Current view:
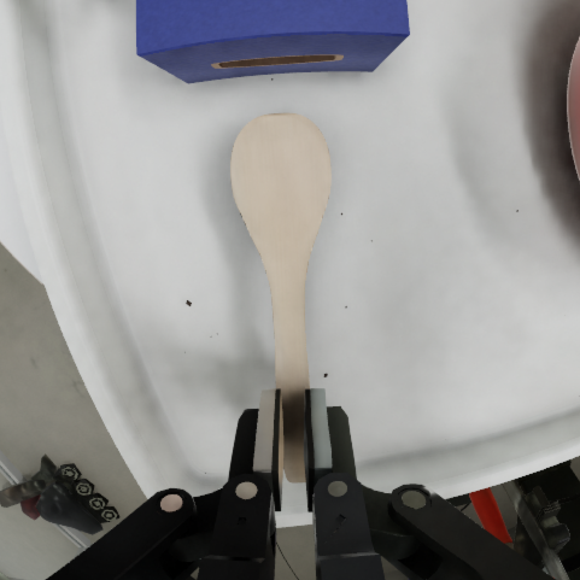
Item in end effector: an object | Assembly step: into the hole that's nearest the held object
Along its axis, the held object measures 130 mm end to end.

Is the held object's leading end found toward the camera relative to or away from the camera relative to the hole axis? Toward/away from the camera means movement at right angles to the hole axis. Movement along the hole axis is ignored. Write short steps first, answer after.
Leading end at (278, 113), hole at (277, 61)
Gap along the axis ≈ 17.7 mm
Pushed straight in, it lands at (274, 57)
Its miss has a component of 3.6 px toward the camera
Scale that way ≈ 0.78 px/mm
Offset = 3.6 / 0.78 = 4.6 mm
Answer: Toward
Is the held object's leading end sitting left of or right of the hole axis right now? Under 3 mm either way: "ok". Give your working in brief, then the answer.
Leading end at (278, 113), hole at (277, 61)
Gap along the axis ≈ 17.7 mm
Pushed straight in, it lands at (274, 57)
Its miss has a component of 2.4 px left
Scale that way ≈ 3.33 px/mm
Offset = 2.4 / 3.33 = 0.7 mm
Answer: ok
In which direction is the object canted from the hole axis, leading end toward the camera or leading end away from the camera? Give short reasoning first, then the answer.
If it were straight, the object would be seen about 84° from end-on
It's seen about 76° from end-on
Its rear end leans 84 - 76 = 8° toward the camera, so its leading end points away from the camera
Answer: Away
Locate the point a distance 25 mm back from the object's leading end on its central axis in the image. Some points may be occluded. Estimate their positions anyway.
(282, 195)
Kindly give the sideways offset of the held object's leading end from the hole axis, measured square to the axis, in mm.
4.7
